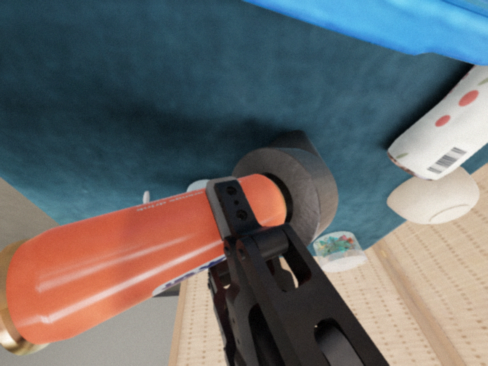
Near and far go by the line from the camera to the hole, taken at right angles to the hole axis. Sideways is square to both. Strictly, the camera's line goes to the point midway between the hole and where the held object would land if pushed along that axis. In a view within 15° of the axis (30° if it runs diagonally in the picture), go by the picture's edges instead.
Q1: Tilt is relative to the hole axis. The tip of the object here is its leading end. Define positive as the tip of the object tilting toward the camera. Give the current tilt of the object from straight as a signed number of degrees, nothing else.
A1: 17
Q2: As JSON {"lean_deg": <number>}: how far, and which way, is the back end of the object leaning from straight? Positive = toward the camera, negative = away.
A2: {"lean_deg": -17}
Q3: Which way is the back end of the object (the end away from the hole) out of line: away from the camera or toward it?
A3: Away from the camera
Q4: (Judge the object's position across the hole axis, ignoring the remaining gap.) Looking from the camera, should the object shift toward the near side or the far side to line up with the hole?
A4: Far side
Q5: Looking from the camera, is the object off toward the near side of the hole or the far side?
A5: Near side
